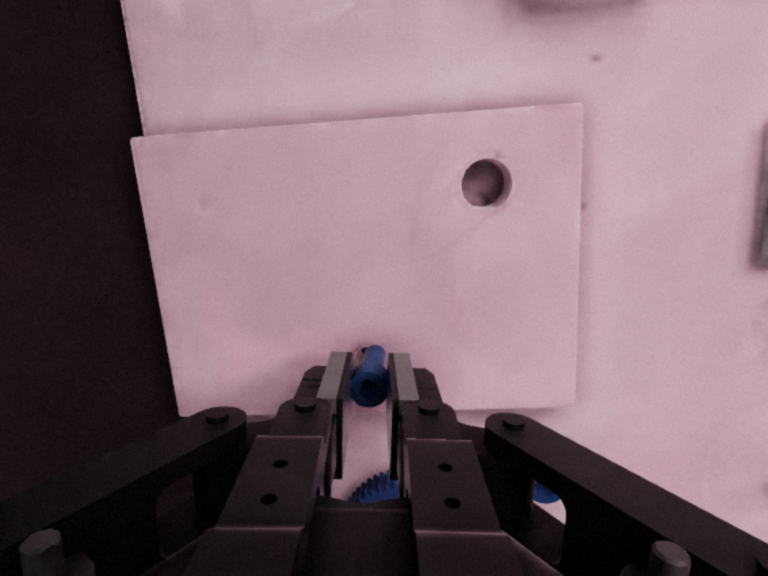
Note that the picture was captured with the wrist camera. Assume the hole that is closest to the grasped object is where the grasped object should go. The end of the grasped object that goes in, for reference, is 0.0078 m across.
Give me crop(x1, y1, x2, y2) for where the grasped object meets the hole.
crop(310, 290, 410, 390)
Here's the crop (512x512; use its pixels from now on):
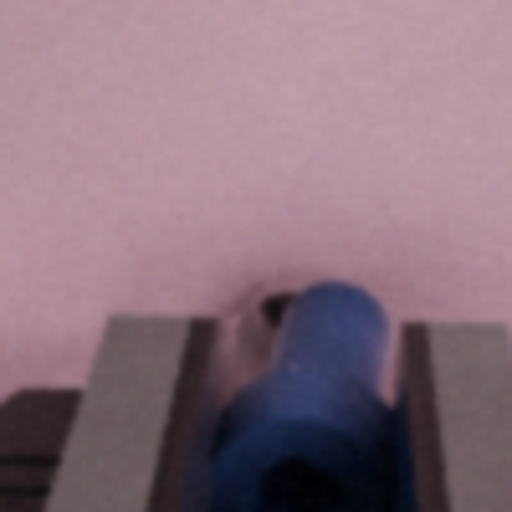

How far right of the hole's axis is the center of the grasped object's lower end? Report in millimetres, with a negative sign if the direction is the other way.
2.6

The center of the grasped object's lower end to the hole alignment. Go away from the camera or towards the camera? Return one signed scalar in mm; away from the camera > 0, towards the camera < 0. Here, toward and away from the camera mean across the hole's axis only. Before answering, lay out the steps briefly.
Leading end at [335, 330], hole at [292, 351]
Gap along the axis ≈ 1.2 mm
Pushed straight in, it lands at [337, 324]
Its miss has a component of 37.4 px towards the camera
Scale that way ≈ 13.21 px/mm
Offset = 37.4 / 13.21 = 2.8 mm
Answer: 2.8

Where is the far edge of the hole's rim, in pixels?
[278, 405]

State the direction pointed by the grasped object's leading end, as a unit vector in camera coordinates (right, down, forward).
[0.07, -0.27, 0.96]

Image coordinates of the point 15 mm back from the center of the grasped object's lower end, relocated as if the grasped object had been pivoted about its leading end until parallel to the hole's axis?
[314, 416]
